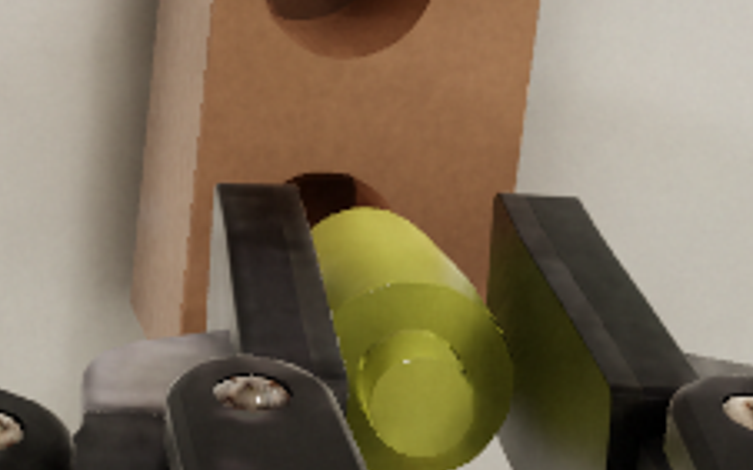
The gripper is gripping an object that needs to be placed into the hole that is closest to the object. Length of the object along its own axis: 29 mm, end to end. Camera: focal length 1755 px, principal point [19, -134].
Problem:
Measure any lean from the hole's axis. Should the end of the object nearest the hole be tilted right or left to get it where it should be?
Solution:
left
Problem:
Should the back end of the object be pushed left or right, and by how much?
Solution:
Right, 9°
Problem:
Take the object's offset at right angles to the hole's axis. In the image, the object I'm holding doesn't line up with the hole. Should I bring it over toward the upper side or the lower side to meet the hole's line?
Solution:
lower
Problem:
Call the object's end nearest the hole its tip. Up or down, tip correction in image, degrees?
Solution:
Up 3°
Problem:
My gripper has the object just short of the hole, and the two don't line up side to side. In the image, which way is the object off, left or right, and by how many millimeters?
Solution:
Left, 2 mm
